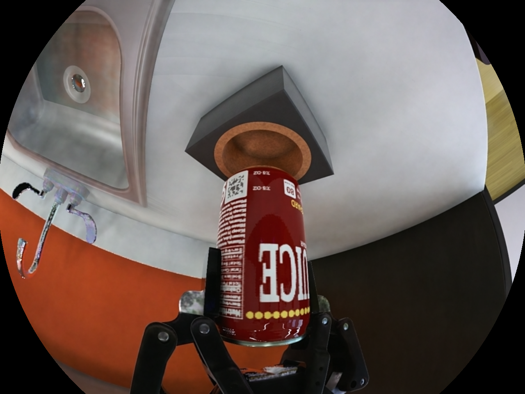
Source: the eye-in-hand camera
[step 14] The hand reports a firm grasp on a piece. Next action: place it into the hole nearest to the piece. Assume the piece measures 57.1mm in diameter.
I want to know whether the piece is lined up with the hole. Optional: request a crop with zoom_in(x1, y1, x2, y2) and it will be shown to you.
zoom_in(120, 100, 410, 390)
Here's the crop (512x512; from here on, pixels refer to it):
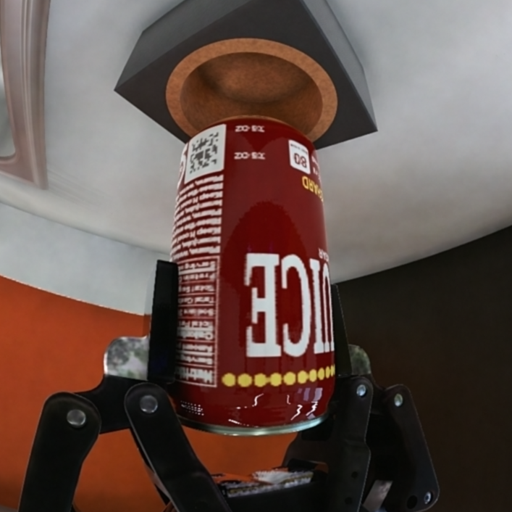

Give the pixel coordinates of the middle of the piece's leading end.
(249, 150)

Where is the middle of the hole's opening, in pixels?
(250, 108)

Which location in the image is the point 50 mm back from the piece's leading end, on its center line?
(249, 265)

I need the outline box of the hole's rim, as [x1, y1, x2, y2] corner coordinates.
[179, 52, 322, 150]

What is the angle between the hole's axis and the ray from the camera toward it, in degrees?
48°

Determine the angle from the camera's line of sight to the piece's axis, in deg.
56°

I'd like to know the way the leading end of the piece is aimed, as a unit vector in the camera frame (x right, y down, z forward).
[0.00, -0.86, 0.50]

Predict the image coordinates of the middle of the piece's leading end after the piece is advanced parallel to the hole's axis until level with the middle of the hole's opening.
(250, 135)

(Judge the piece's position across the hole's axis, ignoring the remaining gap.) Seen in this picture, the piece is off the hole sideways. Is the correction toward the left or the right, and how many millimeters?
Toward the left, 1.0 mm

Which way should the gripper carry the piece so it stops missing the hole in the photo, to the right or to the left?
It should carry it to the left.

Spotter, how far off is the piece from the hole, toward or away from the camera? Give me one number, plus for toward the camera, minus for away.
-17.3 mm

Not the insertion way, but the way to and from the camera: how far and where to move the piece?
17.3 mm closer to the camera

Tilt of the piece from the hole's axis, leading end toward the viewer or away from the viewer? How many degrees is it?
toward, 1°
